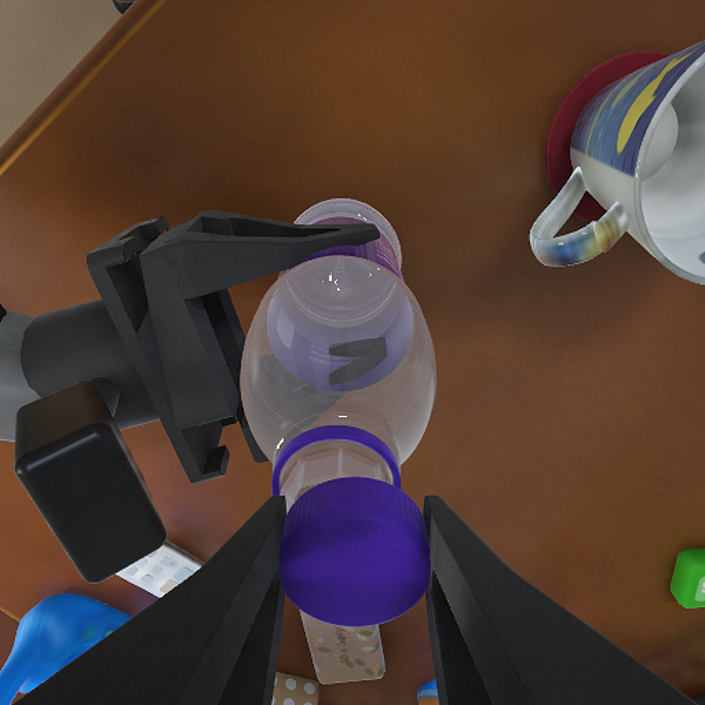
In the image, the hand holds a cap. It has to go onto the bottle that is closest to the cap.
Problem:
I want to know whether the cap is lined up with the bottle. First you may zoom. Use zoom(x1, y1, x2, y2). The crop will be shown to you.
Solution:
zoom(270, 410, 520, 660)
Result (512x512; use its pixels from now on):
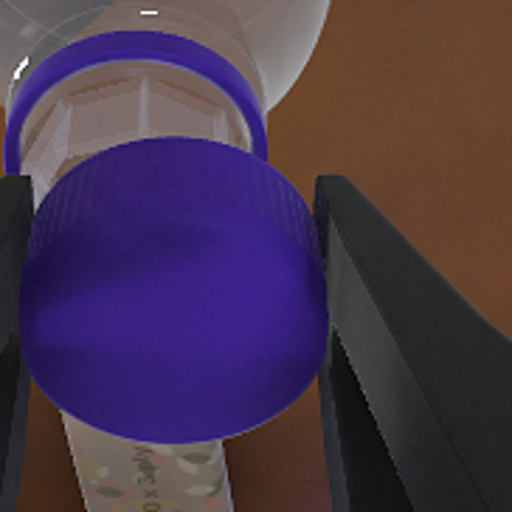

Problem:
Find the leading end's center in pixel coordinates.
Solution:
[173, 252]

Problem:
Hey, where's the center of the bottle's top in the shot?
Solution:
[134, 225]

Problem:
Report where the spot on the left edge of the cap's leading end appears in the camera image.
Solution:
[28, 251]

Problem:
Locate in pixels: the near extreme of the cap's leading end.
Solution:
[174, 134]

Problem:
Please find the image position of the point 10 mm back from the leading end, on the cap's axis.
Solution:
[173, 330]

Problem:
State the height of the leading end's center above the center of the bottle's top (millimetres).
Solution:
0.9 mm

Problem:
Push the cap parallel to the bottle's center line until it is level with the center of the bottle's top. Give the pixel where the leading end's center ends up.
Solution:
[173, 245]

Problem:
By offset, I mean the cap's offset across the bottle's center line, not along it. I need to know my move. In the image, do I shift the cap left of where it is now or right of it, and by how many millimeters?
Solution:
Left of it, 3.9 mm

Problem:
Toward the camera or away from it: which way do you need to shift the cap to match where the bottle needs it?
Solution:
Toward

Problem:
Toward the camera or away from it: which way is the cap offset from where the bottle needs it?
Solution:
Away
